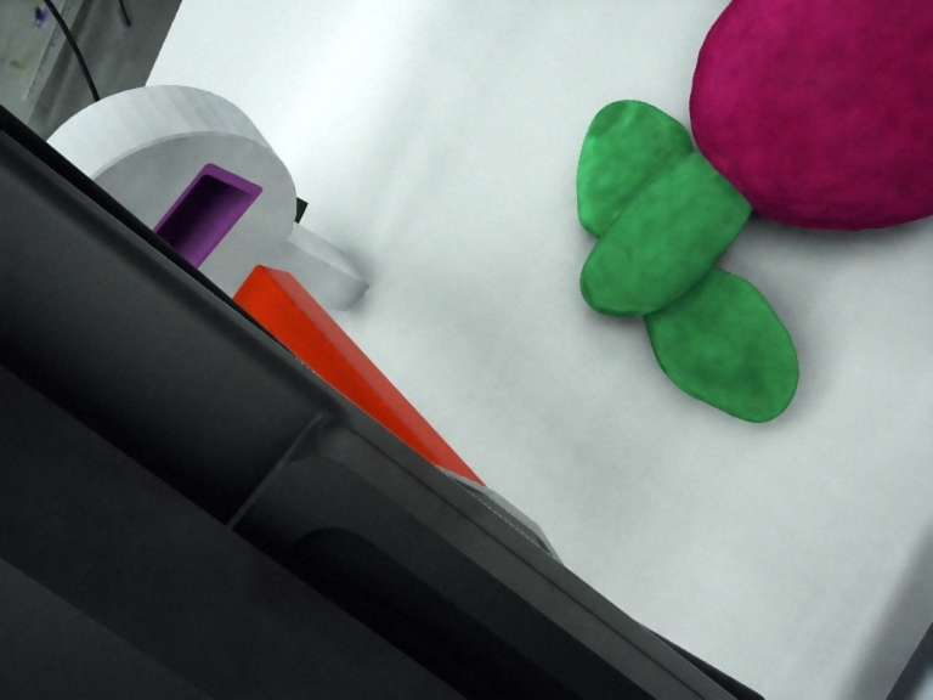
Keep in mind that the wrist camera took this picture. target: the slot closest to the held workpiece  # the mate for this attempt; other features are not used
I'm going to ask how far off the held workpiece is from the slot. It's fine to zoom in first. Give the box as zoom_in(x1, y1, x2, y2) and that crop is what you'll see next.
zoom_in(50, 150, 390, 490)
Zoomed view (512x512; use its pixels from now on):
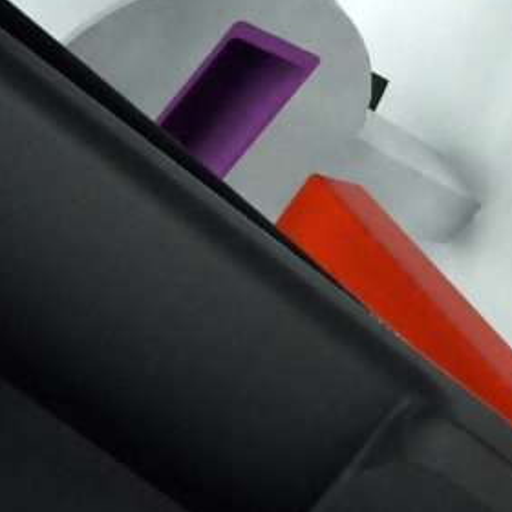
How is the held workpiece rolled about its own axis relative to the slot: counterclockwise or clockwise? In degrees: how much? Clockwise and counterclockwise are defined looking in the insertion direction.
Counterclockwise, 1.3 deg
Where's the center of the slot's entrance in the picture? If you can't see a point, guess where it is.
[203, 134]
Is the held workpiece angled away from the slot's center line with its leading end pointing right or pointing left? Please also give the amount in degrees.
Left, 6.8 deg
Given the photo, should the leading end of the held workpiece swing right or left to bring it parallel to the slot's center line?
Right
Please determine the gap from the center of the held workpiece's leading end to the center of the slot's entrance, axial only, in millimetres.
22.9 mm
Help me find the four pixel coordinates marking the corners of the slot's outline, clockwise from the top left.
[232, 34], [307, 69], [178, 223], [97, 201]
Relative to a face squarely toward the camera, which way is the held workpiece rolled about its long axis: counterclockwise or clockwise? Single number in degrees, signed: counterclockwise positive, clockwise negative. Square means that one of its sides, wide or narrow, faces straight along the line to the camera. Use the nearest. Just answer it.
+26.7
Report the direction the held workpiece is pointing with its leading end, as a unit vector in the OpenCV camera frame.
[-0.66, -0.66, 0.36]
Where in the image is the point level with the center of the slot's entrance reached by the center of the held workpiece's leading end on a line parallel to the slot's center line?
[212, 149]
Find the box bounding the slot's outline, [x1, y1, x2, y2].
[97, 34, 307, 223]
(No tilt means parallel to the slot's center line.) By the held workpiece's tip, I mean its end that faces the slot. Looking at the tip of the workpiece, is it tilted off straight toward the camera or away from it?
Toward
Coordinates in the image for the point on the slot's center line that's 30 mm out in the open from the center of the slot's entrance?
[292, 276]
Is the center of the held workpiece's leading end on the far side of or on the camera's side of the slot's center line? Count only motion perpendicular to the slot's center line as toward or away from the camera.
Far side
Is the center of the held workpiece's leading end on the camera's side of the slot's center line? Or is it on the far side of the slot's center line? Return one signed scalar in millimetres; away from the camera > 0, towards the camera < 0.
+3.7
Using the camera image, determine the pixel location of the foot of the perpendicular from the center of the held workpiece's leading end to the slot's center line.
[270, 241]
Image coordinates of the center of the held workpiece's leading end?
[278, 255]
